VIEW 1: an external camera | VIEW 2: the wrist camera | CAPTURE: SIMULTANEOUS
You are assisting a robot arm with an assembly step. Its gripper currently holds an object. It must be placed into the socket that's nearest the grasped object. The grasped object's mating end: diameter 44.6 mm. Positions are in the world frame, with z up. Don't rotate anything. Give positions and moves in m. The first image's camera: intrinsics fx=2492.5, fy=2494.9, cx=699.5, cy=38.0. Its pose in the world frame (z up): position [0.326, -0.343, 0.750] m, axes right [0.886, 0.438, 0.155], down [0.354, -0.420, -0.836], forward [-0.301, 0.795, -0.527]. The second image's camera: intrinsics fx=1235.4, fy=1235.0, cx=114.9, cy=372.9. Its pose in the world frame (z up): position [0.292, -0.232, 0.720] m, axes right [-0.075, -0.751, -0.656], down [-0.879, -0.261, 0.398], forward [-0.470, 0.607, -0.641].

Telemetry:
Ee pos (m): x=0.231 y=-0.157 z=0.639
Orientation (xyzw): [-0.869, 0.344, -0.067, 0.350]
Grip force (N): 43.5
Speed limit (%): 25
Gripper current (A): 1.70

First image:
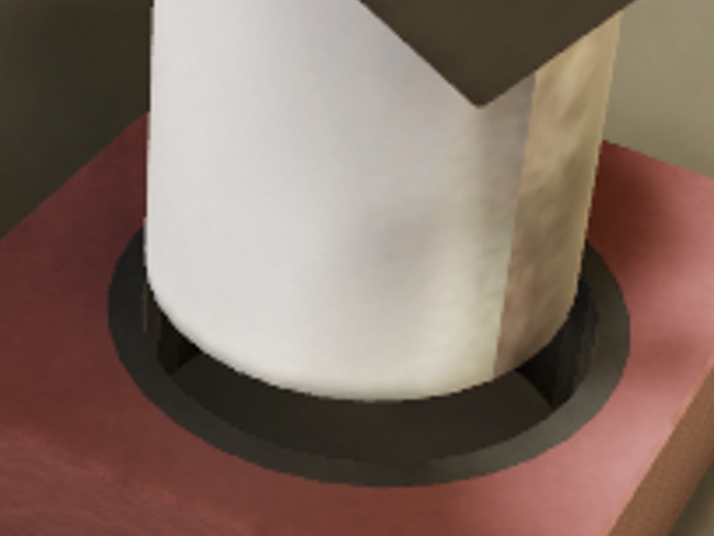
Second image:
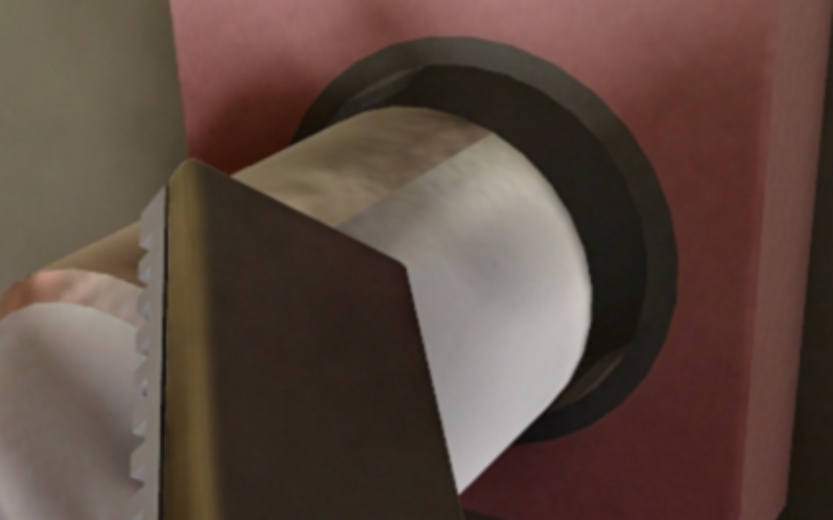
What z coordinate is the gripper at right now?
0.639 m
